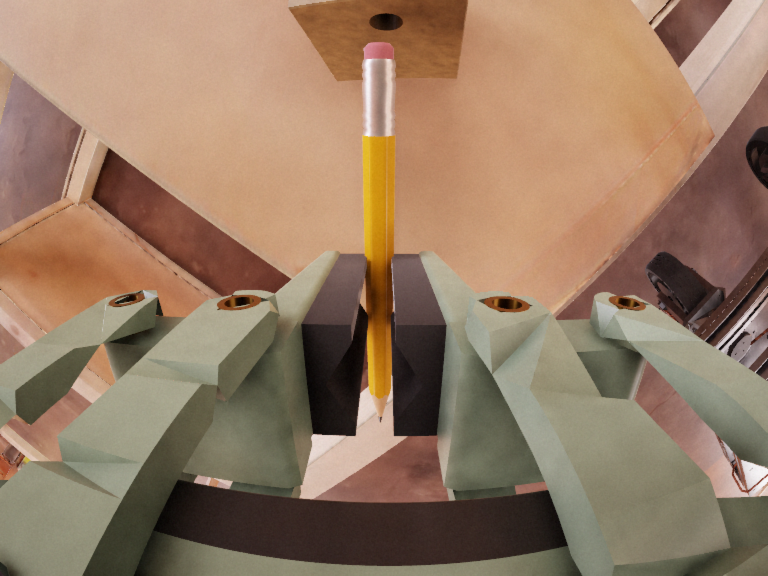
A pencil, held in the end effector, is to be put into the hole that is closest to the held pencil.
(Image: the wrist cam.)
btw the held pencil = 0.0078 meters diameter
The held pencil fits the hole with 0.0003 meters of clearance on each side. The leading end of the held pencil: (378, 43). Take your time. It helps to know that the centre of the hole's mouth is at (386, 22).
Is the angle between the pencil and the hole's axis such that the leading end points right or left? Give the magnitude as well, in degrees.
left, 1 degree
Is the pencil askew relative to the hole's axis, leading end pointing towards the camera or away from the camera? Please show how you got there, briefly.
If it were straight, the pencil would be seen about 60° from end-on
It's seen about 83° from end-on
Its back end leans 83 - 60 = 23° away from the camera, so its leading end points towards the camera
=> towards
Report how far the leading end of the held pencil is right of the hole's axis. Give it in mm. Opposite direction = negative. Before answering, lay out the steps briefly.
Leading end at (378, 43), hole at (386, 22)
Gap along the axis ≈ 9.8 mm
Pushed straight in, it lands at (379, 10)
Its miss has a component of 6.6 px left
Scale that way ≈ 4.18 px/mm
Offset = 6.6 / 4.18 = 1.6 mm
=> -1.6
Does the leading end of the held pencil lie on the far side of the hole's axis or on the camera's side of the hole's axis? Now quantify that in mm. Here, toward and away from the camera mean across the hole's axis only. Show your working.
Leading end at (378, 43), hole at (386, 22)
Gap along the axis ≈ 9.8 mm
Pushed straight in, it lands at (379, 10)
Its miss has a component of 11.6 px towards the camera
Scale that way ≈ 2.15 px/mm
Offset = 11.6 / 2.15 = 5.4 mm
=> camera's side, 5.4 mm
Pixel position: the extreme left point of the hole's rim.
(369, 22)
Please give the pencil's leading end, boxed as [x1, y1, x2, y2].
[363, 41, 394, 45]
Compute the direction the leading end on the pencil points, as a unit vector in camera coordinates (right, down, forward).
[0.00, -0.86, -0.52]
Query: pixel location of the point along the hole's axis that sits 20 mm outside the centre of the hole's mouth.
(384, 91)
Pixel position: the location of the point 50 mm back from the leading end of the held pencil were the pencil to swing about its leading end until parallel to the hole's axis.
(374, 261)
